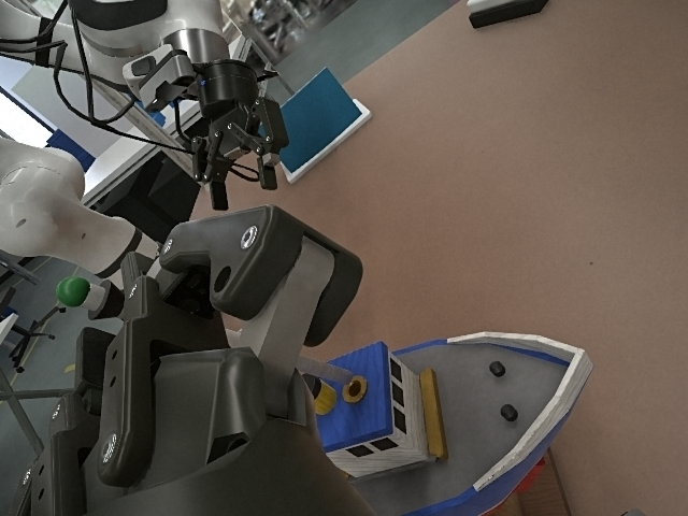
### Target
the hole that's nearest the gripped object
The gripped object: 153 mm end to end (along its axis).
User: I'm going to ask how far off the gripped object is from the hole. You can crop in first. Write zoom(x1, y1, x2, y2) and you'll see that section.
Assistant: zoom(300, 320, 410, 430)
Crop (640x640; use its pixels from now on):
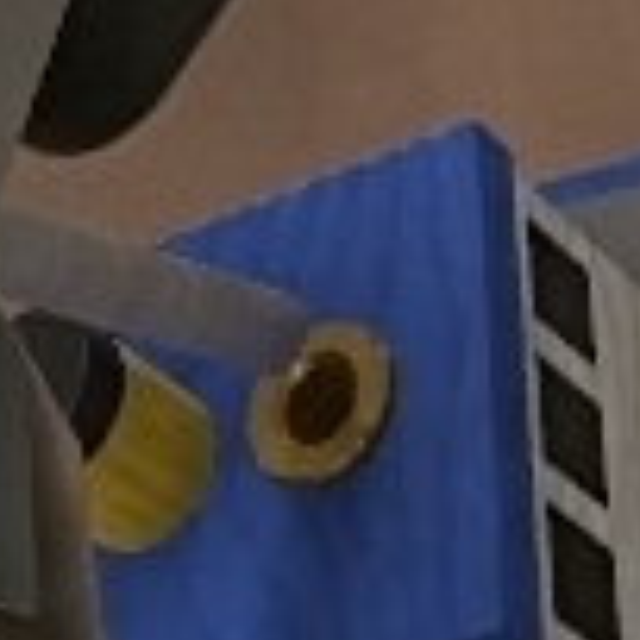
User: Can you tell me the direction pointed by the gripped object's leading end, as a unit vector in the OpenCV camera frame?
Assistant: [0.67, 0.38, 0.64]
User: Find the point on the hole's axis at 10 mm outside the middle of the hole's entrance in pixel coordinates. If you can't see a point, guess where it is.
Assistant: (255, 355)
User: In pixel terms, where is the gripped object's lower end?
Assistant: (288, 339)
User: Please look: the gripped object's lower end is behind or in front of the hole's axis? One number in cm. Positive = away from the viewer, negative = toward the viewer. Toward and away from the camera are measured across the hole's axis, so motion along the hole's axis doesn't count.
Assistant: -0.28
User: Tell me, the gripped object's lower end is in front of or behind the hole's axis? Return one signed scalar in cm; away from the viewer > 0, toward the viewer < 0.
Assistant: -0.28
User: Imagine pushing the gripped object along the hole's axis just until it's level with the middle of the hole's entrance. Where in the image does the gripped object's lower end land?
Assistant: (349, 386)
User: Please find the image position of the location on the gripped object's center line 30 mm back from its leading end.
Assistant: (65, 268)
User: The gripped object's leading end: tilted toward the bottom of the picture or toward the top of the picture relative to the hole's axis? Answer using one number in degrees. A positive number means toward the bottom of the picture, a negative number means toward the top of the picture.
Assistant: -14
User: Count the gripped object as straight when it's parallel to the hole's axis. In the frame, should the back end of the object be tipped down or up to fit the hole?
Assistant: up
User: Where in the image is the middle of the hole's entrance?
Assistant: (314, 400)
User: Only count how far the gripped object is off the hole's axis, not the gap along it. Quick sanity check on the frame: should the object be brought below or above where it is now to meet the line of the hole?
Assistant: Below
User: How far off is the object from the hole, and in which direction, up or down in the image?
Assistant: 3.1 mm up
